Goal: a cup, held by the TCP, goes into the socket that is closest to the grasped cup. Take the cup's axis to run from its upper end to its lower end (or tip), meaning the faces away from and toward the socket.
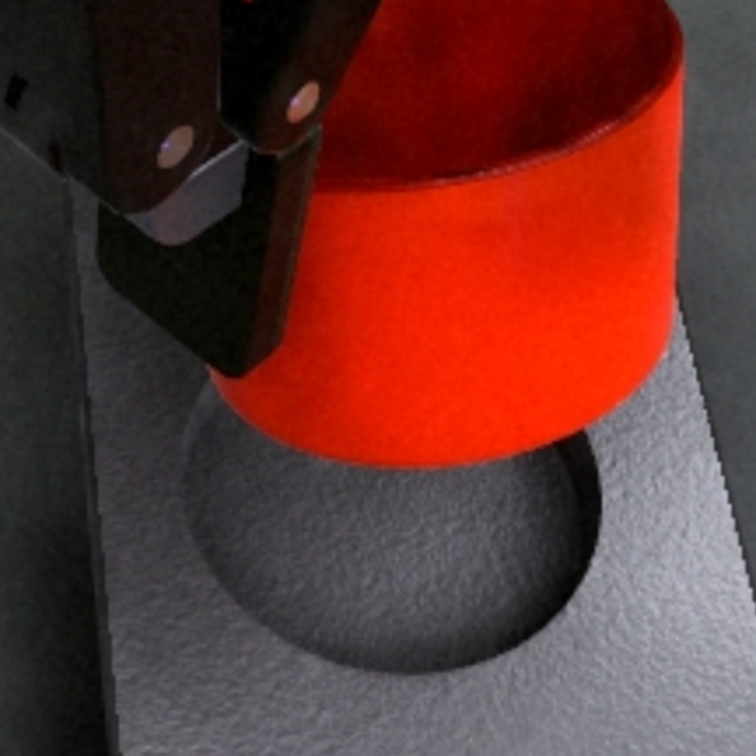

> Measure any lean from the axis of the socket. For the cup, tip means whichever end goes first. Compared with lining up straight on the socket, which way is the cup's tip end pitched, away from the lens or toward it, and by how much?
Toward the lens, 18.7°

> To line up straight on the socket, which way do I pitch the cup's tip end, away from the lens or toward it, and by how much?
Away from the lens, 18.7°

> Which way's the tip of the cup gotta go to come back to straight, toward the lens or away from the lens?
Away

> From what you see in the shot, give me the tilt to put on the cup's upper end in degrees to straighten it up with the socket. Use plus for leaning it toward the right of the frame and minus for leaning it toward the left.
20.7°

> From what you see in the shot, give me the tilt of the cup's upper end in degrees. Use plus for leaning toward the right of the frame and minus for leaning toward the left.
-20.7°

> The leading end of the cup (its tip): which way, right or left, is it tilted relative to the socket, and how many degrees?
Right, 20.7°
